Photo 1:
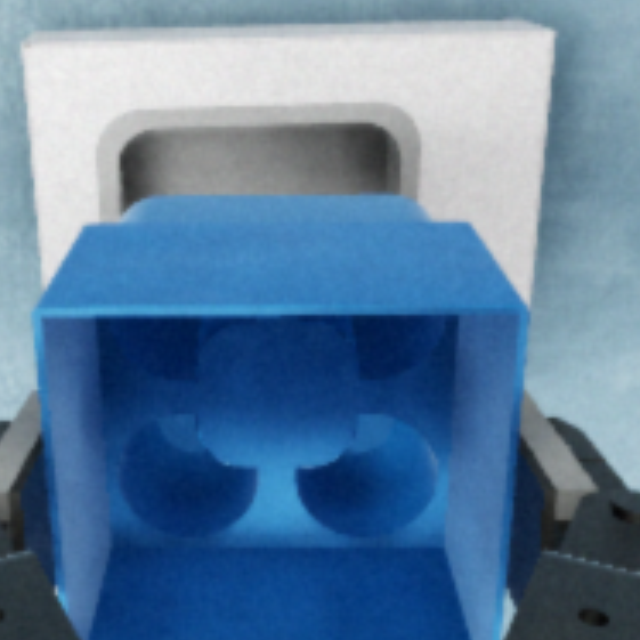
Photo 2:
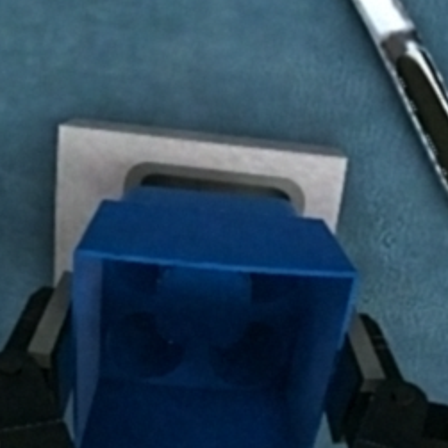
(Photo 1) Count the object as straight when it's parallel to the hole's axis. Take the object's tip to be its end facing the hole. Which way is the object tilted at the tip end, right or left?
Right
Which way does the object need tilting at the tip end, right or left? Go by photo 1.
Left
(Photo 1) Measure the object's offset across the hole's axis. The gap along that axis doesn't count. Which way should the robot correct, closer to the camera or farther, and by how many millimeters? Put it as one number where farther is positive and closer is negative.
-5.1 mm
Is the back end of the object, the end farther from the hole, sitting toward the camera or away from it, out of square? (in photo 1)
Toward the camera
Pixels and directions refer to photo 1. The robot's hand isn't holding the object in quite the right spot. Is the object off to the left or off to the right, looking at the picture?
It's off to the left.
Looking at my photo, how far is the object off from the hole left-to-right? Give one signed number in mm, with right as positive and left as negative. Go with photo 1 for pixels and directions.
-1.5 mm
